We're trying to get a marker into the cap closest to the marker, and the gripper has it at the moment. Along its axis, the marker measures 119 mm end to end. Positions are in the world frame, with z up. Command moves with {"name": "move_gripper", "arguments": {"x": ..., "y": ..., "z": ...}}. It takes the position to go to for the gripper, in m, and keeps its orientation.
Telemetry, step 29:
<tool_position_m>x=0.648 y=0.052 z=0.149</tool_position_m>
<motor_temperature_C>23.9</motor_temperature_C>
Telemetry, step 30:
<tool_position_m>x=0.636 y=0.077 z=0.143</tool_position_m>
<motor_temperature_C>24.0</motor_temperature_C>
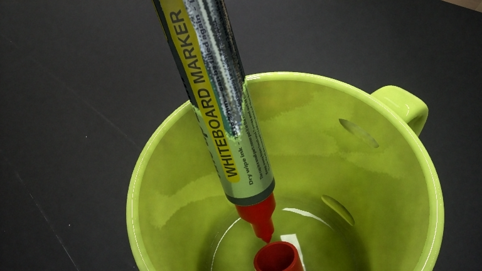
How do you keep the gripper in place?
{"name": "move_gripper", "arguments": {"x": 0.636, "y": 0.077, "z": 0.143}}
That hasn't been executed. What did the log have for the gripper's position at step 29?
x=0.648 y=0.052 z=0.149
